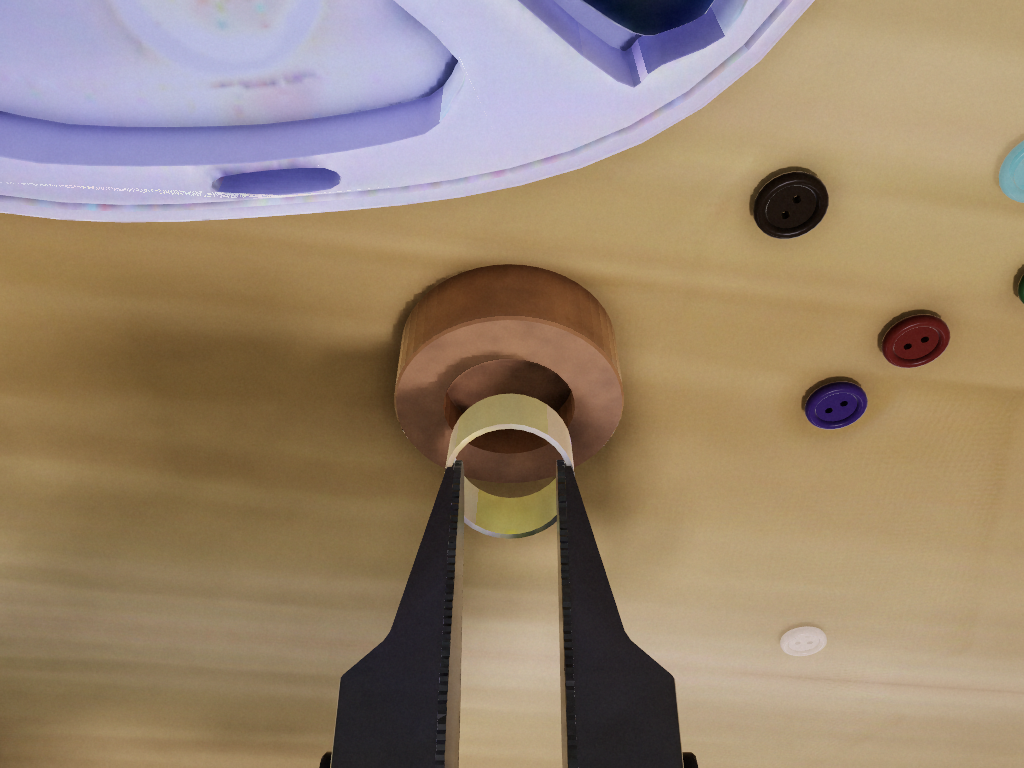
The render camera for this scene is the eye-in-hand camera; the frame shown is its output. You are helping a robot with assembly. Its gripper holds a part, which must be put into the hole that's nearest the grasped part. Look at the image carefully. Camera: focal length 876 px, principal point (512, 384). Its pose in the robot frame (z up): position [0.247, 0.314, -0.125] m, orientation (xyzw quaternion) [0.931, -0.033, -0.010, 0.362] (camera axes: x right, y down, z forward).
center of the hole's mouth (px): (509, 408)
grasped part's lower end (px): (510, 449)
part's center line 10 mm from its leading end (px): (509, 480)
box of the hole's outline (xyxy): [443, 359, 574, 453]
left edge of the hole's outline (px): (443, 409)
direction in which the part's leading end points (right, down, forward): [0.01, -0.39, 0.92]
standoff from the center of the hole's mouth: 9.9 mm
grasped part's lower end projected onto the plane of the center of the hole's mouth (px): (510, 406)
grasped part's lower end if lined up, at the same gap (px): (509, 451)
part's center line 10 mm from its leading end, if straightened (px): (510, 497)
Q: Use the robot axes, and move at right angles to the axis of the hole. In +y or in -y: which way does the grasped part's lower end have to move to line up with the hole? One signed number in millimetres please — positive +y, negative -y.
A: -0.4
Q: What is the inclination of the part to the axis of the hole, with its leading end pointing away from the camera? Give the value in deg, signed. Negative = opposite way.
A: +19
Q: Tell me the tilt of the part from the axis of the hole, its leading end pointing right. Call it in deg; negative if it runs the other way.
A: +1
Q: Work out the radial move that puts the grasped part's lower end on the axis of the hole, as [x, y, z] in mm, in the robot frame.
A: [-0.2, -0.4, 0.0]
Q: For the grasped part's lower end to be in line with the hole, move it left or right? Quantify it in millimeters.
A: left, 0.2 mm
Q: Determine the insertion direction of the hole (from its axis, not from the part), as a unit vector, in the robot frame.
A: [0.00, 0.00, -1.00]
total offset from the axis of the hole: 0.5 mm
